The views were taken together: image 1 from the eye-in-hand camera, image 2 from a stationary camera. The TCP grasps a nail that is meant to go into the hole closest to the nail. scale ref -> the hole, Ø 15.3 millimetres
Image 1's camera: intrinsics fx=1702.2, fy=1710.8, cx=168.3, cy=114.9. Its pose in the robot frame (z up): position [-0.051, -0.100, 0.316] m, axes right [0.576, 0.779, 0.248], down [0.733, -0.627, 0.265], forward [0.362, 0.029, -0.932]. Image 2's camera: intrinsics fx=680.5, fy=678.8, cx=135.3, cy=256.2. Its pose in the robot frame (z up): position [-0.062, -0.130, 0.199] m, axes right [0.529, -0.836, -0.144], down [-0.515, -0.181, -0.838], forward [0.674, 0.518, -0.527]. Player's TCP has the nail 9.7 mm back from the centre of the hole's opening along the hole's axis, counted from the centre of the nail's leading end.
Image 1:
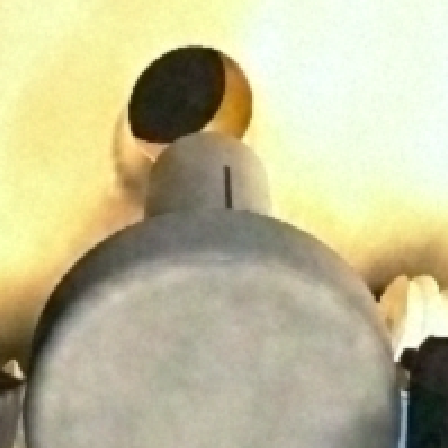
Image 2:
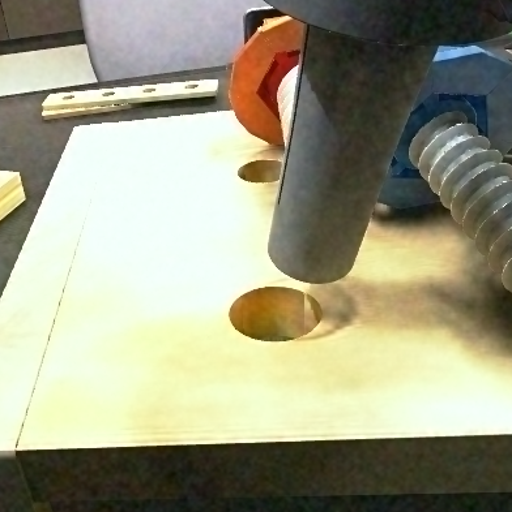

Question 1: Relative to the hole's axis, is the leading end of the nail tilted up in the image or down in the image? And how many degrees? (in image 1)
4 degrees up
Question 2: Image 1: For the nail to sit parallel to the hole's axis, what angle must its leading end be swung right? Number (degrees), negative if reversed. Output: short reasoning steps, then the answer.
Leading end at (208, 187)
50 mm back along its center line: (211, 402)
If it were straight, that would be at (362, 363)
The difference has a component of 143.9 px left
At about 10.97 px/mm, that's 143.9 / 10.97 = 13.1 mm
Its back end leans asin(13.1 / 50) = 15° that way, so its leading end points right
Answer: -15
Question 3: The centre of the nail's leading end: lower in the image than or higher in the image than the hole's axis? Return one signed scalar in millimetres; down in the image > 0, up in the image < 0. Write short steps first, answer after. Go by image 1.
Leading end at (208, 187), hole at (191, 109)
Gap along the axis ≈ 9.7 mm
Pushed straight in, it lands at (186, 163)
Its miss has a component of 53.7 px down in the image
Scale that way ≈ 8.05 px/mm
Offset = 53.7 / 8.05 = 6.7 mm
Answer: +6.7
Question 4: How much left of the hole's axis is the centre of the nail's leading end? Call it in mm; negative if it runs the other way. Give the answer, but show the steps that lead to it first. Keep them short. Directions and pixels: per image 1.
Leading end at (208, 187), hole at (191, 109)
Gap along the axis ≈ 9.7 mm
Pushed straight in, it lands at (186, 163)
Its miss has a component of 4.6 px left
Scale that way ≈ 8.09 px/mm
Offset = 4.6 / 8.09 = 0.6 mm
Answer: +0.6
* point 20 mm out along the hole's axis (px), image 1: (239, 157)
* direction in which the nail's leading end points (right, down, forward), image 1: [0.02, -0.33, 0.94]
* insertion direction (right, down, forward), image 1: [-0.25, -0.27, 0.93]
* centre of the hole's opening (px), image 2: (274, 312)
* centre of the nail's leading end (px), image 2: (310, 253)
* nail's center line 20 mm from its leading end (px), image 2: (336, 154)
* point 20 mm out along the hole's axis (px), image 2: (269, 209)
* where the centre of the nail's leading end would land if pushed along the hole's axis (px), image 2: (310, 301)
